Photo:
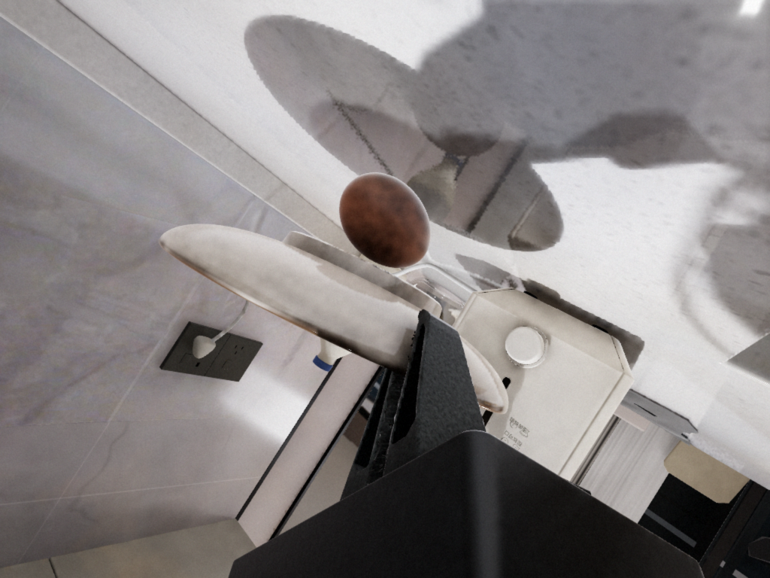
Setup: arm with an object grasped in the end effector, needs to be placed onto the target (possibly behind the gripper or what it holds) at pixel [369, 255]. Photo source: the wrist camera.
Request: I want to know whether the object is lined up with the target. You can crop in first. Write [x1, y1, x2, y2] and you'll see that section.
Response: [240, 130, 500, 390]
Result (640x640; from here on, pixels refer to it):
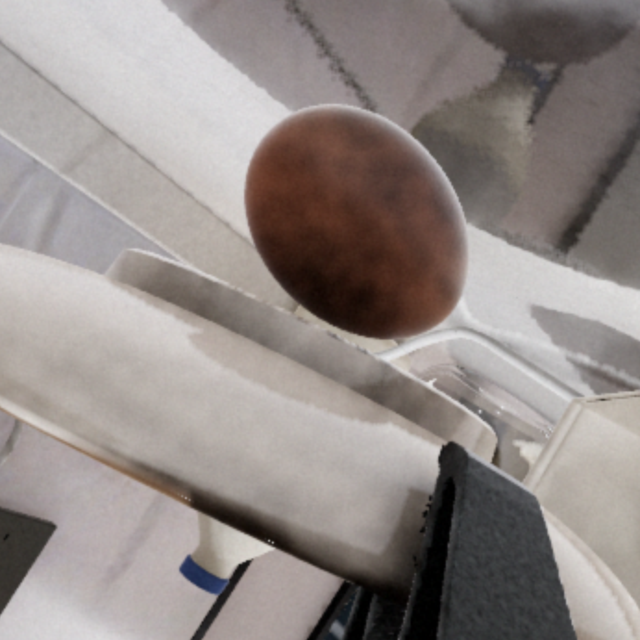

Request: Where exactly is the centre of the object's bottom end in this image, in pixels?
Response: (314, 346)

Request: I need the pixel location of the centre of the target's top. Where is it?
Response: (317, 309)

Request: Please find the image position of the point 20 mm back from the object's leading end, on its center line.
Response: (271, 431)

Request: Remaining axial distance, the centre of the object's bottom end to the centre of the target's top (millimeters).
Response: 7.3 mm

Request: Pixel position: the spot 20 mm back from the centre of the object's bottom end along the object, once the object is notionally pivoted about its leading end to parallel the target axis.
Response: (263, 426)

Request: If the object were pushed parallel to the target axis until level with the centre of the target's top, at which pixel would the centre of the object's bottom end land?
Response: (333, 318)

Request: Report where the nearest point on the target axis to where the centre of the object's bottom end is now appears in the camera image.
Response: (299, 338)

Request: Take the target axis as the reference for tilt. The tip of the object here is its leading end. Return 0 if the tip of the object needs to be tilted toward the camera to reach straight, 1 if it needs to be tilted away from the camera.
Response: 0

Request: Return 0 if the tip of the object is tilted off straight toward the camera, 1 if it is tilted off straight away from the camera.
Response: 1

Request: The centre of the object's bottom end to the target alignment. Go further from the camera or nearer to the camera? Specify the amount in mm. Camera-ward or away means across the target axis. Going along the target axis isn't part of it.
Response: Can't tell exactly from this view: somewhere between 8.0 mm nearer and 16.0 mm further. A closer look or another angle would help.

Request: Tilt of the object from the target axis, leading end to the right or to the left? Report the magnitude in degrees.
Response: 6° left

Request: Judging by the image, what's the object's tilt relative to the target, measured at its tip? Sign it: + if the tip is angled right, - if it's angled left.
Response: -6°
